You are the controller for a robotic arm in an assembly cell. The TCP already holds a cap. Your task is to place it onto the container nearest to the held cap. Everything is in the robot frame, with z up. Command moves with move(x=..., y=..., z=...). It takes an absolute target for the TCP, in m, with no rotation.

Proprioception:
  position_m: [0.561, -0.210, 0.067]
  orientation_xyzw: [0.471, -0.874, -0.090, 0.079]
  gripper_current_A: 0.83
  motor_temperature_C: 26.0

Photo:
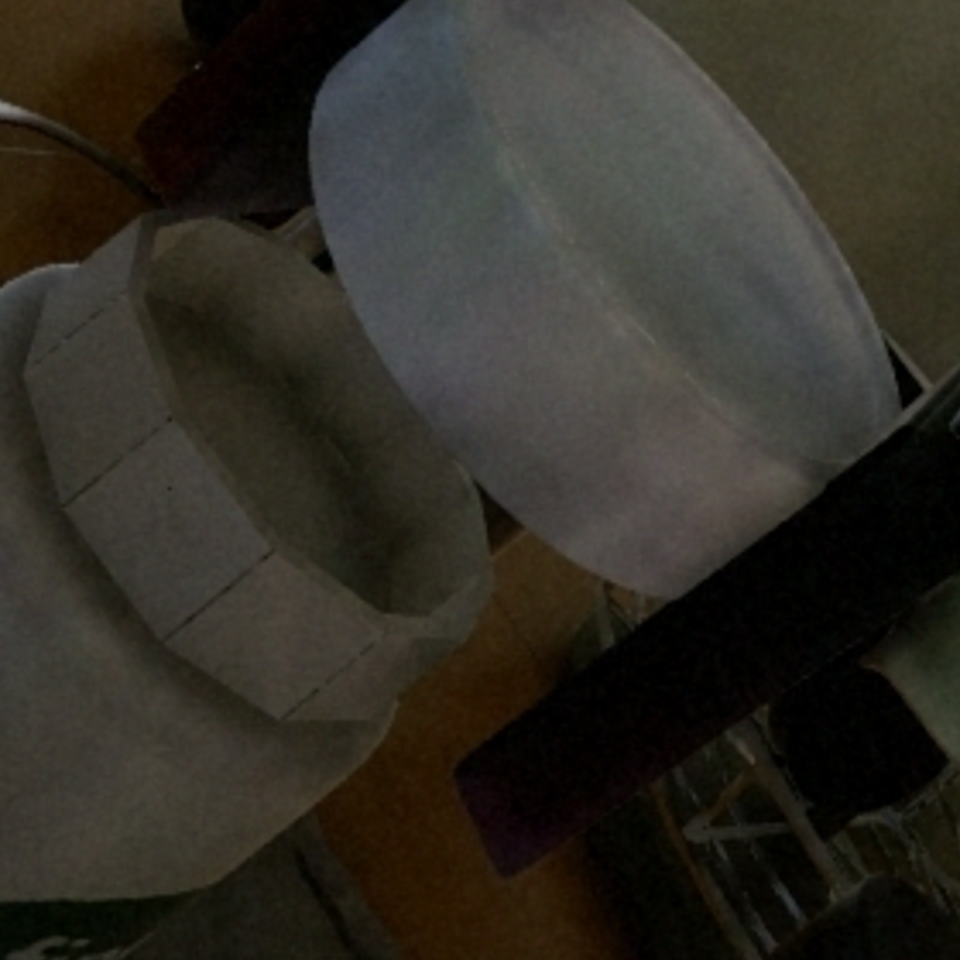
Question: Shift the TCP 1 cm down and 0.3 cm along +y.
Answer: move(x=0.561, y=-0.207, z=0.057)
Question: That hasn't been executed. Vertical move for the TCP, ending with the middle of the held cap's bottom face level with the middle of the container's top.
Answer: move(x=0.561, y=-0.210, z=0.049)
